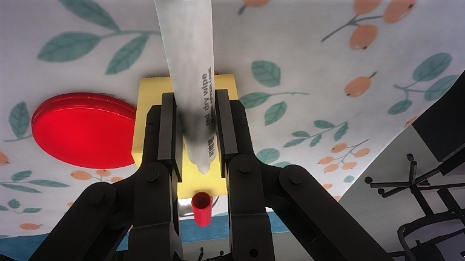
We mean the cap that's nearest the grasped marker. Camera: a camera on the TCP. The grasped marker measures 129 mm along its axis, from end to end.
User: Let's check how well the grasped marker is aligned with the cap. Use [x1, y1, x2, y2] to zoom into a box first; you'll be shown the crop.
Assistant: [160, 140, 260, 240]
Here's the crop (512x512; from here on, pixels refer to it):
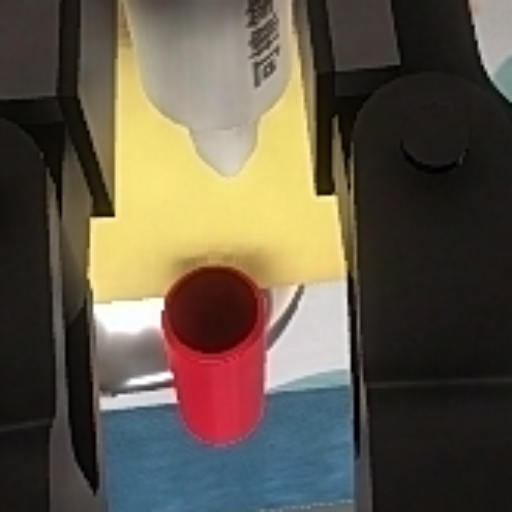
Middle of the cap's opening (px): (213, 310)
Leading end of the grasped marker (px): (229, 168)
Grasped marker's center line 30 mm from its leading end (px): (214, 46)
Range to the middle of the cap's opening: 20.7 cm
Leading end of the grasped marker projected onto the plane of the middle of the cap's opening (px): (236, 283)
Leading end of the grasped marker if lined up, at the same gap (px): (202, 198)
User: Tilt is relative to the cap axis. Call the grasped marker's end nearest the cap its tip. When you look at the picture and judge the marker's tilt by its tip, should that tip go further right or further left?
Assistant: The tip should go further left.
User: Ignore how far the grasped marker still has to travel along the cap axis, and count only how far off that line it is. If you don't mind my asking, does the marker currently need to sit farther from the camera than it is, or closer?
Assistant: closer
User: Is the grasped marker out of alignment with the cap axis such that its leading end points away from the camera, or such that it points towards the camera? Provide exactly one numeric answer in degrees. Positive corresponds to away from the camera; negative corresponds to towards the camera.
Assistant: 3
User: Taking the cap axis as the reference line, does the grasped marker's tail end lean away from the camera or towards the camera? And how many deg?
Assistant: Towards, 3°
